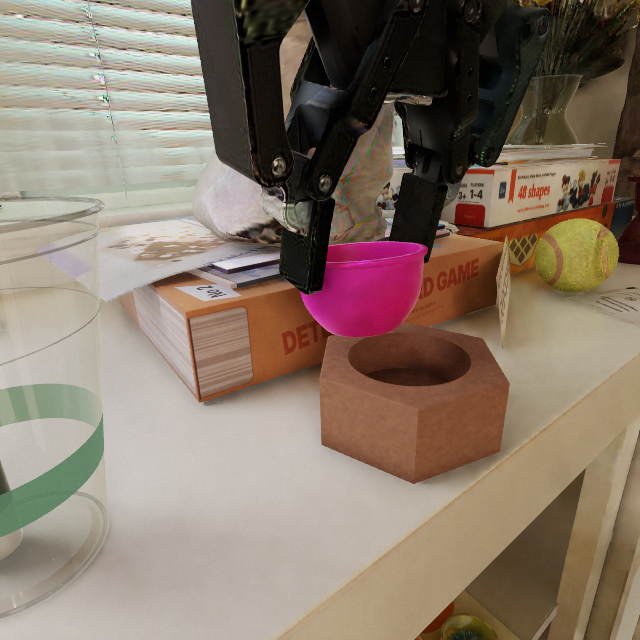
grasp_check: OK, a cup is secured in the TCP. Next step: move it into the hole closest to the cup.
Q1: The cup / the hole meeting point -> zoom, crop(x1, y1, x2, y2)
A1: crop(140, 160, 520, 540)
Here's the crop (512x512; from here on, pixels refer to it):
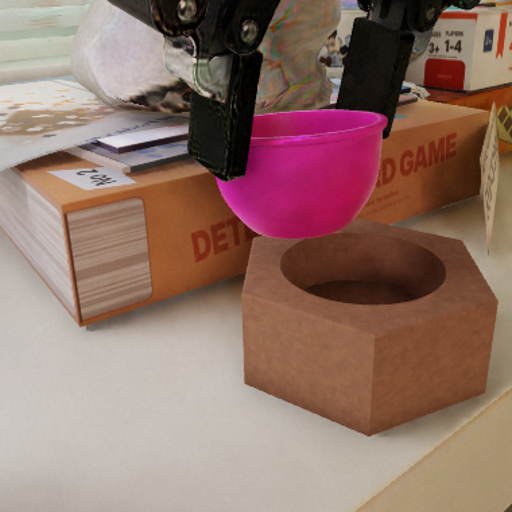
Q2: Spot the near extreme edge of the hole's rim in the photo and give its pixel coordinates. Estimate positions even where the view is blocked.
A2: (364, 304)
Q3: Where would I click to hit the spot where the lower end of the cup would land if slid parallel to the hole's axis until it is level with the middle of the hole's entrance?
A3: (299, 260)
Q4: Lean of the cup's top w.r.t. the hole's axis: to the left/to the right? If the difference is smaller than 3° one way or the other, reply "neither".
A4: left
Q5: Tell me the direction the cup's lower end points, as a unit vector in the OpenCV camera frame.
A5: [0.08, 0.96, 0.28]
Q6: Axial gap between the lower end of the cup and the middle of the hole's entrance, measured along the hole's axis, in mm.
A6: 14.2 mm
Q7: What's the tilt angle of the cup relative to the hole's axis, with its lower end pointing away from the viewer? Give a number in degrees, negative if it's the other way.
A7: -4
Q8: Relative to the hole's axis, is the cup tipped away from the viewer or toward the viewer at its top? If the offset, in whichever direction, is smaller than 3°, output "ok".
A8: away
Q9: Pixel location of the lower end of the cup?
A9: (299, 223)
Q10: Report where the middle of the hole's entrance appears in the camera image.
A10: (361, 264)
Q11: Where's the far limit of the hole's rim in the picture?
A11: (358, 232)
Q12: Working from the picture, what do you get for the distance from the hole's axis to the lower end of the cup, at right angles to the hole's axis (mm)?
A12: 21.2 mm
